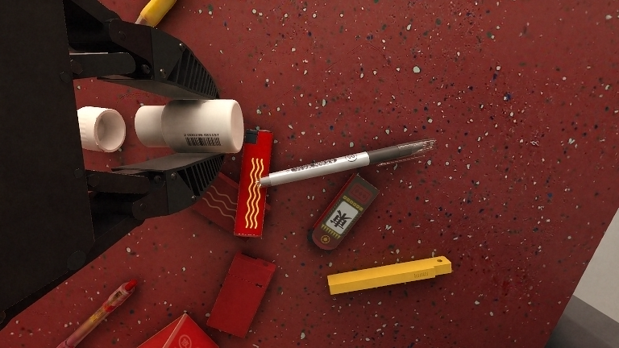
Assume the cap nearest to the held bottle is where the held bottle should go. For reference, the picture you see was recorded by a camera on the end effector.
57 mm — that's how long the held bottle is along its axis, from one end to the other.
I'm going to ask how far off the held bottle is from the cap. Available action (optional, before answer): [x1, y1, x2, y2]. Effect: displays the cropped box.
[0, 0, 270, 270]
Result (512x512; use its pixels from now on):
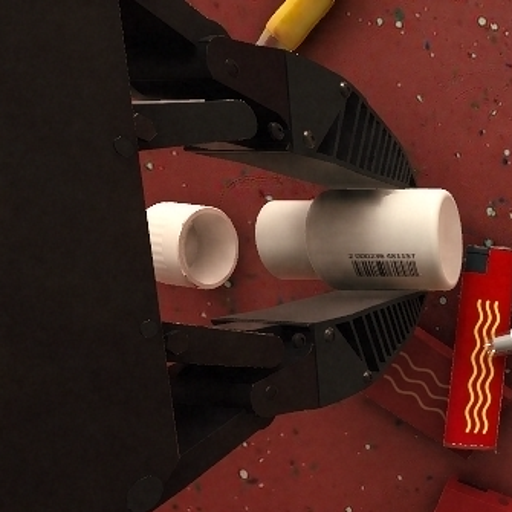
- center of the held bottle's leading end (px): [281, 240]
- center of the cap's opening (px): [210, 248]
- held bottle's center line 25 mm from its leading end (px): [355, 240]
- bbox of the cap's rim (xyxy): [182, 212, 235, 283]
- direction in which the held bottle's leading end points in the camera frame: [-1.00, 0.00, -0.01]
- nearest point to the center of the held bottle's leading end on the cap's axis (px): [306, 260]
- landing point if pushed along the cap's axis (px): [175, 227]
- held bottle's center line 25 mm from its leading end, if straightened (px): [356, 250]
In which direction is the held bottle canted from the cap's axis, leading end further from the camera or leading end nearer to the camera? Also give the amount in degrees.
1° further
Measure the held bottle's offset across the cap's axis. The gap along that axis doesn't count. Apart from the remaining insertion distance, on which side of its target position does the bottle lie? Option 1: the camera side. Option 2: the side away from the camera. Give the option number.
1
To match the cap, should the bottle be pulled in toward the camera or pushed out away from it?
Pushed out
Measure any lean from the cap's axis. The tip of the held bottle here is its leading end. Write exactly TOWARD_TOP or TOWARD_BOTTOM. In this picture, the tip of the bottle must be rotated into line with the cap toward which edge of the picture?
TOWARD_TOP
